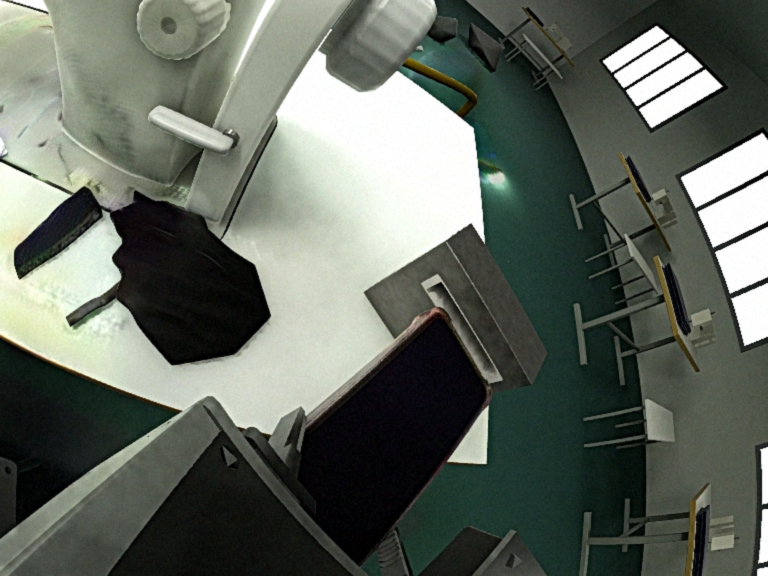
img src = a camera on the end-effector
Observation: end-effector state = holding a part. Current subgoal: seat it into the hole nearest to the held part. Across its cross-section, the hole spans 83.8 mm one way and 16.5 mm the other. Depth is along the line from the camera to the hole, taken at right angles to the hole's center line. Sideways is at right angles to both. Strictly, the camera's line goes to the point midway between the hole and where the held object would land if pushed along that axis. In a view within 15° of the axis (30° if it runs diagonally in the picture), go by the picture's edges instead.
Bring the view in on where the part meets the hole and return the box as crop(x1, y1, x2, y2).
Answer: crop(250, 246, 580, 576)
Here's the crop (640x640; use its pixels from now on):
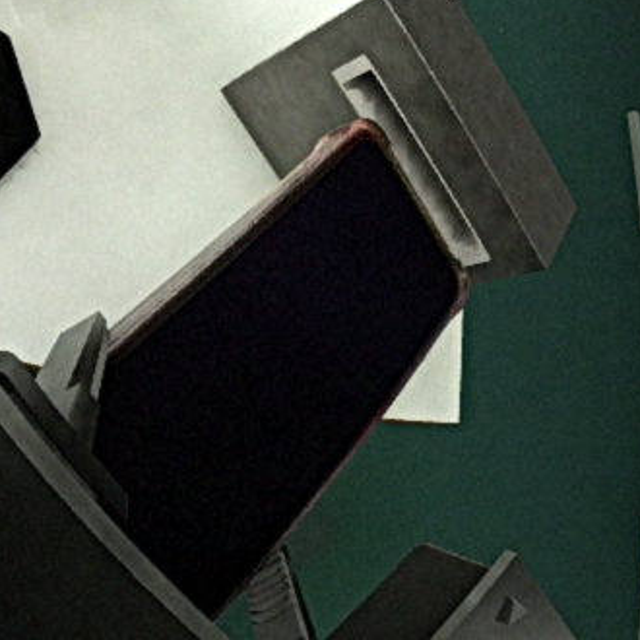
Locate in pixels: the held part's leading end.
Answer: (412, 204)
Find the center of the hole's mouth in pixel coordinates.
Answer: (413, 167)
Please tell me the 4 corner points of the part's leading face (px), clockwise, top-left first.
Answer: (350, 130), (378, 119), (471, 276), (442, 281)
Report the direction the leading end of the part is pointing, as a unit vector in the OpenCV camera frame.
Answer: [0.60, -0.42, 0.67]
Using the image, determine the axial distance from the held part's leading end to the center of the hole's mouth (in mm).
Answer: 13.8 mm
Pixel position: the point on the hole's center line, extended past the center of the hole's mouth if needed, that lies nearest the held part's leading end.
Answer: (397, 186)
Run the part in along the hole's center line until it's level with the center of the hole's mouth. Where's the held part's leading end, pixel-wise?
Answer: (428, 185)
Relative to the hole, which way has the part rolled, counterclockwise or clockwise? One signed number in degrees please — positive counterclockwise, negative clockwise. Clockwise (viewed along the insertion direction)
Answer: -1
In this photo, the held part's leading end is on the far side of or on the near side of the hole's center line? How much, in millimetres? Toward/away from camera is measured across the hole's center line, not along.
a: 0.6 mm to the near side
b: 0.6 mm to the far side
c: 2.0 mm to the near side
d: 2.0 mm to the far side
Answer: d
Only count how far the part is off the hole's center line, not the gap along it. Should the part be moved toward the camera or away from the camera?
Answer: toward the camera
